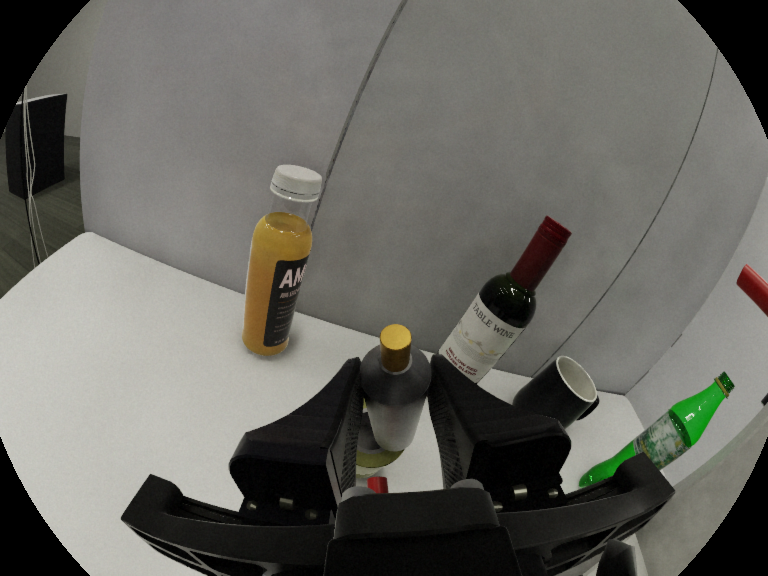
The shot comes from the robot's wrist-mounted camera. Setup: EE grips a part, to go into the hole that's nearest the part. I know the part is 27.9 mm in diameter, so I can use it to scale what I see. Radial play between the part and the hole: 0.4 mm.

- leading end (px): [394, 432]
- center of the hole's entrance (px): [371, 430]
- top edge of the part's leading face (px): [394, 414]
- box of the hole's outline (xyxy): [350, 411, 391, 450]
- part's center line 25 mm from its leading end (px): [394, 423]
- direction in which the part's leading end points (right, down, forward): [0.03, 0.68, 0.73]
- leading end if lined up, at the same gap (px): [372, 428]
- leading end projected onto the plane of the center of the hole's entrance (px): [392, 434]
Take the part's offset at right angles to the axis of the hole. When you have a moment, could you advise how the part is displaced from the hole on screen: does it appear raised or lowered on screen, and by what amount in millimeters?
Lowered, 2 mm
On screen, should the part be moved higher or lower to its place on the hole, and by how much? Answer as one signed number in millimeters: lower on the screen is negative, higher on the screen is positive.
+2 mm
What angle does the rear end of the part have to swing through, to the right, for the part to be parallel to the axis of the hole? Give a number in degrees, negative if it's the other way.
12
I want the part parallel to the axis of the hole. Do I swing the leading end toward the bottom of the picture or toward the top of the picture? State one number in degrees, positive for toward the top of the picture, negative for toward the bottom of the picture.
0
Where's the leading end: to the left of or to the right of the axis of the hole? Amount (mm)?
right, 15 mm
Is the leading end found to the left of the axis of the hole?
no
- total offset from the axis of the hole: 16 mm
